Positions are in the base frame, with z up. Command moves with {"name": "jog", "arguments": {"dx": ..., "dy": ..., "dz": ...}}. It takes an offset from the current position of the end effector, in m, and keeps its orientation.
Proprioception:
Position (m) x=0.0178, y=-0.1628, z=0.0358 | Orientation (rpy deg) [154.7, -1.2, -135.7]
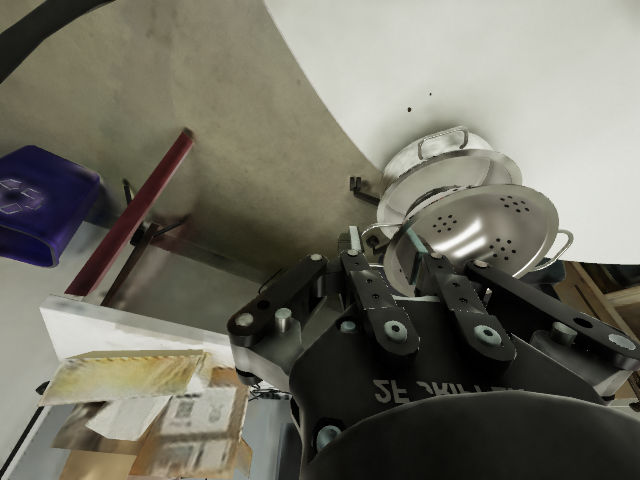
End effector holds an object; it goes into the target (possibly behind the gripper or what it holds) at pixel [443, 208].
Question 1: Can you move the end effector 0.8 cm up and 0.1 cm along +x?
{"name": "jog", "arguments": {"dx": 0.0010, "dy": 0.0000, "dz": 0.0080}}
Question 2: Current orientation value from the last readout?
[154.7, -1.2, -135.7]
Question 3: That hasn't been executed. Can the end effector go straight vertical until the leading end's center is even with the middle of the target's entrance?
{"name": "jog", "arguments": {"dx": 0.0000, "dy": 0.0000, "dz": -0.0076}}
